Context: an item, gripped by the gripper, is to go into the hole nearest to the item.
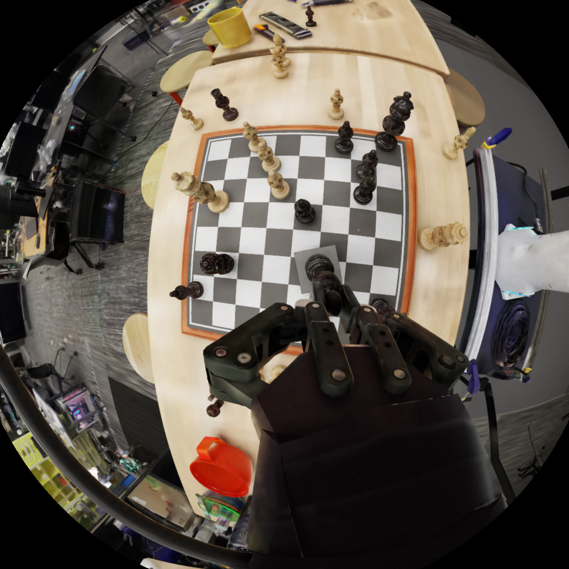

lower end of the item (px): (318, 268)
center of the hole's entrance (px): (319, 268)
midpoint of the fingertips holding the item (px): (329, 294)
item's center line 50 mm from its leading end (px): (326, 289)
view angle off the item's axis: 22 deg
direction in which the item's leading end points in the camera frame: [0.02, -0.42, 0.91]
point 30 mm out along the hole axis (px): (318, 268)
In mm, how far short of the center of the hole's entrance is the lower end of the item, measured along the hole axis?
Unclear when looking along the axis: probably 21 to 48 mm. A look from the side would settle it.
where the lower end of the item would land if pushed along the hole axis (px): (319, 267)
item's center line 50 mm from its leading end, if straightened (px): (318, 268)
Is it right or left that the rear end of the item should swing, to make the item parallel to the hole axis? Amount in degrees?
left, 8 deg
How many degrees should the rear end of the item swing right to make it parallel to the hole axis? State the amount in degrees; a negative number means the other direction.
-8
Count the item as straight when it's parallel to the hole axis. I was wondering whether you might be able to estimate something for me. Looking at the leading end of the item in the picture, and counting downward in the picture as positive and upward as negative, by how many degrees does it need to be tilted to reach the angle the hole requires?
+20°
